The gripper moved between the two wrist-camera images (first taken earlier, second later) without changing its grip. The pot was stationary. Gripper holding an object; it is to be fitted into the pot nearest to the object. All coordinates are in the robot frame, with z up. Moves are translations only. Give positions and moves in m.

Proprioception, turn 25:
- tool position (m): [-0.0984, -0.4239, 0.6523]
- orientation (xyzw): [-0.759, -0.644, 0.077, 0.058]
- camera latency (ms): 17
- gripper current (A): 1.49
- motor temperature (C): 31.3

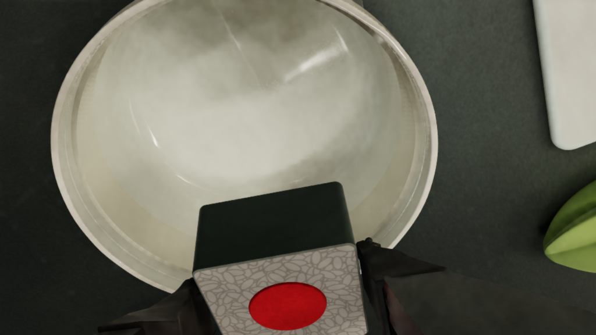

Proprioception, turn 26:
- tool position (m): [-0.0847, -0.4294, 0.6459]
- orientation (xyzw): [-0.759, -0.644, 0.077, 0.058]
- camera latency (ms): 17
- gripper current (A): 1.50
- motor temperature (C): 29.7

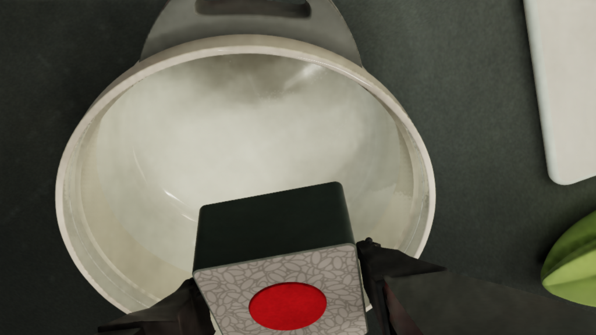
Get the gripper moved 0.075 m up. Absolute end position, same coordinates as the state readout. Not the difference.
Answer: [-0.0847, -0.4294, 0.7209]
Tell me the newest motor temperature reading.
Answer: 29.7 C
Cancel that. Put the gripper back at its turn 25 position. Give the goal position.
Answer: [-0.0984, -0.4239, 0.6523]
